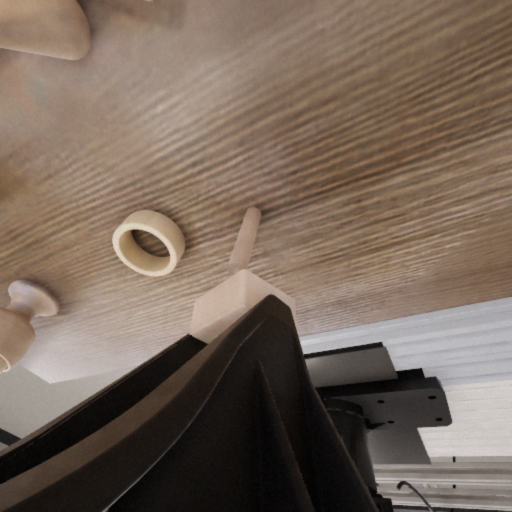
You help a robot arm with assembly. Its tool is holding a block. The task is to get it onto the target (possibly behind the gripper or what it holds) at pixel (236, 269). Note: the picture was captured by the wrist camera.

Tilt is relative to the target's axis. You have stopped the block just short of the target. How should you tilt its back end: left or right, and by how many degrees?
Left, 10°
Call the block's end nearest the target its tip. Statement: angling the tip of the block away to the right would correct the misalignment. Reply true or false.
true
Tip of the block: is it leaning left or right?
Left.
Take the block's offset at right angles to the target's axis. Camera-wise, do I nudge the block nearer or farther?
nearer
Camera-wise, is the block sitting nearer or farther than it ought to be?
farther
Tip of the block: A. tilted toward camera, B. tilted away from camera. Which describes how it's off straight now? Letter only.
A
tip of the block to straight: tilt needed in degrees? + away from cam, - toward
+8°
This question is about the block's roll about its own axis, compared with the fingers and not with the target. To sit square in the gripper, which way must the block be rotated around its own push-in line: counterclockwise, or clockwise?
It must be rotated clockwise, by 7 degrees.
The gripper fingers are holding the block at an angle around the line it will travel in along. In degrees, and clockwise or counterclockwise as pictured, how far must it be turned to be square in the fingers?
7 degrees, clockwise
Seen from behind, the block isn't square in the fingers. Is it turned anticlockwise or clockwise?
anticlockwise
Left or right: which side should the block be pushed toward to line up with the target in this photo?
left
